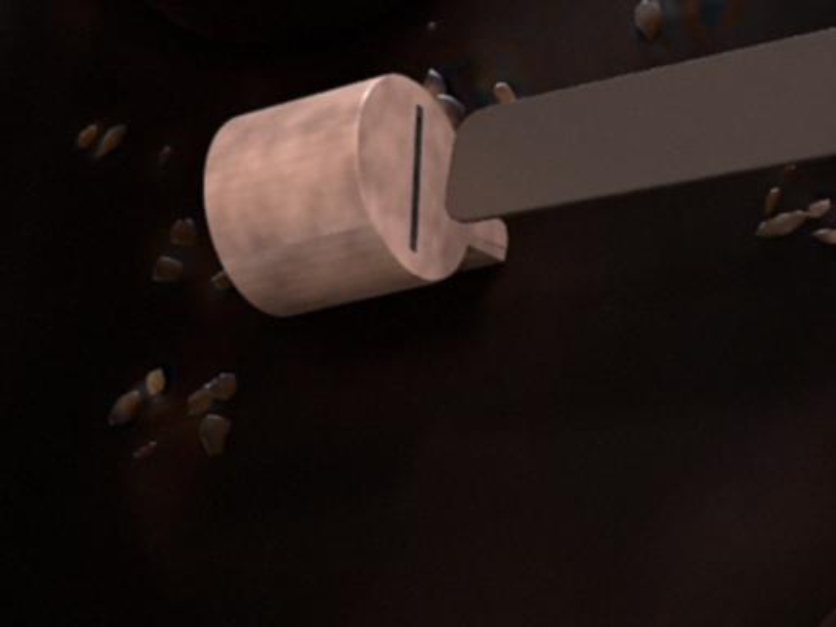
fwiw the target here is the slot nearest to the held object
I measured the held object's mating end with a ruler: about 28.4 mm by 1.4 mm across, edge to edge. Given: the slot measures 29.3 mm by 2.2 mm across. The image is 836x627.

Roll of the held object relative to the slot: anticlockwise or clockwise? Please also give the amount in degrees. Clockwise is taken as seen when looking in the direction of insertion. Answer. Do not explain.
clockwise, 6 degrees
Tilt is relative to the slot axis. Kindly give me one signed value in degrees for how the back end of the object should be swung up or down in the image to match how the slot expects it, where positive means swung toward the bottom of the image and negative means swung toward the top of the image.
-2°
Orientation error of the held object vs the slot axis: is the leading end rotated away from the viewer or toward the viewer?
away
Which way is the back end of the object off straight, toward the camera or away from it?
Toward the camera, by 2°.
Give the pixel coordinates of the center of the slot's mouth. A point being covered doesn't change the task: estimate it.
(416, 177)
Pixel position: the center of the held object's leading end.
(450, 170)
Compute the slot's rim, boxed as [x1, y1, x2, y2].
[410, 115, 422, 241]
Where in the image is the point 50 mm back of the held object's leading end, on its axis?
(655, 128)
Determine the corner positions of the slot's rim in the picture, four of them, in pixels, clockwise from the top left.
(416, 115), (422, 119), (416, 241), (410, 237)
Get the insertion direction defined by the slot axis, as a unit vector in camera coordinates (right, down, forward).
[-0.84, 0.18, 0.51]
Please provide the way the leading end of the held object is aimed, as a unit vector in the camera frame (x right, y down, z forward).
[-0.83, 0.14, 0.54]
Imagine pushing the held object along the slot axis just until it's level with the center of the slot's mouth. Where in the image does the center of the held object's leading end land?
(415, 178)
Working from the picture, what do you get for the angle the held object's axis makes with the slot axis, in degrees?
3 degrees
